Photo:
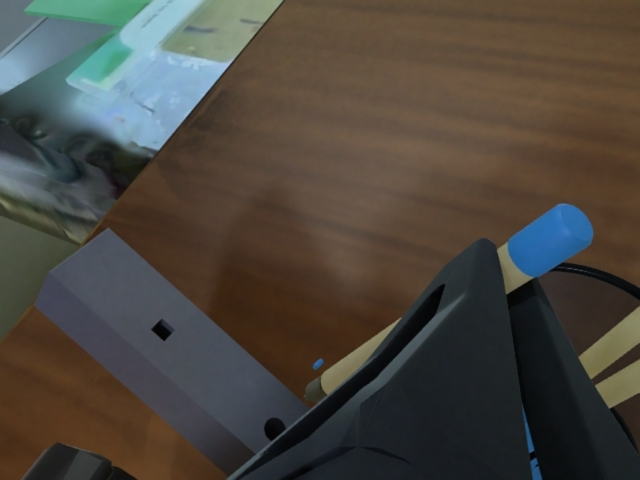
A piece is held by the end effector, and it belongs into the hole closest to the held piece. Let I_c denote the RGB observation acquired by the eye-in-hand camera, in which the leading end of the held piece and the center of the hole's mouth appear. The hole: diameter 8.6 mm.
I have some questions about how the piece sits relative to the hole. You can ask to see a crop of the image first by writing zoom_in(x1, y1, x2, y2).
zoom_in(230, 350, 360, 480)
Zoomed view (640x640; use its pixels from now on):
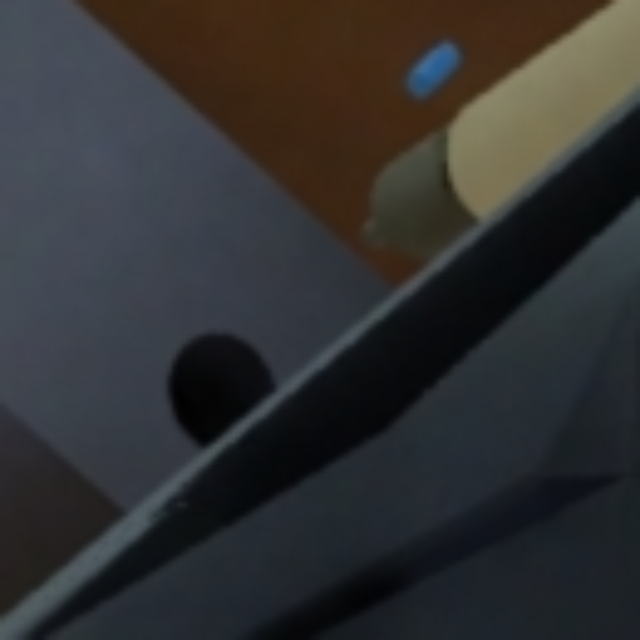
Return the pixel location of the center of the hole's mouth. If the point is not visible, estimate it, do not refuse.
(223, 393)
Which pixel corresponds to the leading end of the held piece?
(368, 238)
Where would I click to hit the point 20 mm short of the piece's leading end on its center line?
(507, 146)
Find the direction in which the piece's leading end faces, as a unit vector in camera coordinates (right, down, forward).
[-0.45, 0.49, 0.75]
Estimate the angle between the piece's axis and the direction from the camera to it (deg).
31
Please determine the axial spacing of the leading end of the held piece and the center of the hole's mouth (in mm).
18.7
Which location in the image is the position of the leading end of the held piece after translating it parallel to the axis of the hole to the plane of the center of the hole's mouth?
(237, 324)
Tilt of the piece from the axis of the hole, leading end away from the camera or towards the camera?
Away
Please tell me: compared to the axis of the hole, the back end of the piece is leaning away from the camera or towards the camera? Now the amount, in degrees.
6° towards
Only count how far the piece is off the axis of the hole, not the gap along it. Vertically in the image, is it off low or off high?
High
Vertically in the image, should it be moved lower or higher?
Lower
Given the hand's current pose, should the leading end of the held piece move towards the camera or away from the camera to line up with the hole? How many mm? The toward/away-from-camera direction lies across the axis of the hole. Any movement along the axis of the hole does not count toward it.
3.9 mm towards
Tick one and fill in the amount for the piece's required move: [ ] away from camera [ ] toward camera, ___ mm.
Toward camera, 3.9 mm
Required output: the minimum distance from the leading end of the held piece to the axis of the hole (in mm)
5.3
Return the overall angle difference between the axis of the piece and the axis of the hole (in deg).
6
